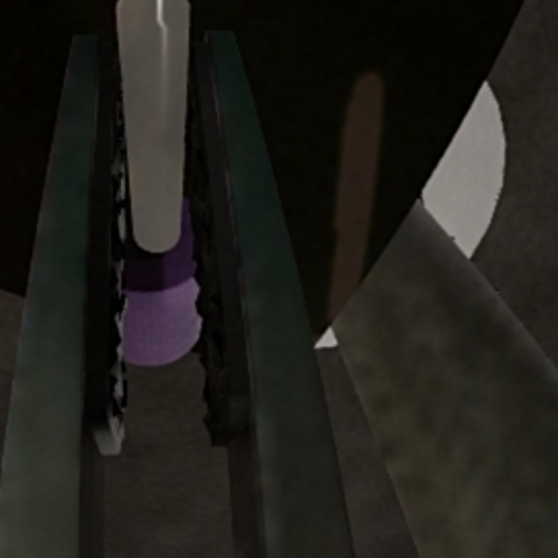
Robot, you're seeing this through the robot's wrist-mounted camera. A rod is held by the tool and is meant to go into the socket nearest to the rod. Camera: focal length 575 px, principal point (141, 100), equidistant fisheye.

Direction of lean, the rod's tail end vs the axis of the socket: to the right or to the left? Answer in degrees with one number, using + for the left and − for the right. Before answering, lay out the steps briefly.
Leading end at (157, 235)
50 mm back along its center line: (153, 56)
If it were straight, that would be at (153, 35)
The difference has a component of 0.8 px to the left
At about 6.95 px/mm, that's 0.8 / 6.95 = 0.1 mm
Its tail end leans asin(0.1 / 50) = 0° that way
Answer: 0
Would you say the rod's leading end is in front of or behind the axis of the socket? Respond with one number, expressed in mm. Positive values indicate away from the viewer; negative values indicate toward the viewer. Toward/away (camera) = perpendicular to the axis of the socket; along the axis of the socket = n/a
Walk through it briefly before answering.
Leading end at (157, 235), socket at (146, 236)
Gap along the axis ≈ 3.3 mm
Pushed straight in, it lands at (157, 243)
Its miss has a component of 7.6 px toward the viewer
Scale that way ≈ 3.82 px/mm
Offset = 7.6 / 3.82 = 2.0 mm
Answer: -2.0
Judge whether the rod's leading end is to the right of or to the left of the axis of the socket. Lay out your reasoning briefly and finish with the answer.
Leading end at (157, 235), socket at (146, 236)
Gap along the axis ≈ 3.3 mm
Pushed straight in, it lands at (157, 243)
Its miss has a component of 10.2 px to the right
Scale that way ≈ 4.69 px/mm
Offset = 10.2 / 4.69 = 2.2 mm
Answer: Right
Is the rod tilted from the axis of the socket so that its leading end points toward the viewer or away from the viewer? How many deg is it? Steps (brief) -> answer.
Leading end at (157, 235)
50 mm back along its center line: (153, 56)
If it were straight, that would be at (153, 35)
The difference has a component of 19.7 px toward the viewer
At about 4.07 px/mm, that's 19.7 / 4.07 = 4.8 mm
Its tail end leans asin(4.8 / 50) = 6° that way, so its leading end points away from the viewer
Answer: Away, 6°
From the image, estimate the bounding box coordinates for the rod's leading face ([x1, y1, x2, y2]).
[133, 215, 180, 255]
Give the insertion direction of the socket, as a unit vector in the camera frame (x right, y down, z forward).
[0.03, 0.75, 0.66]
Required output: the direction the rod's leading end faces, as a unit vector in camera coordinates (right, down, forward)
[0.03, 0.68, 0.73]
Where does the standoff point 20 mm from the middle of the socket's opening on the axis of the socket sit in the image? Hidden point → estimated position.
(144, 175)
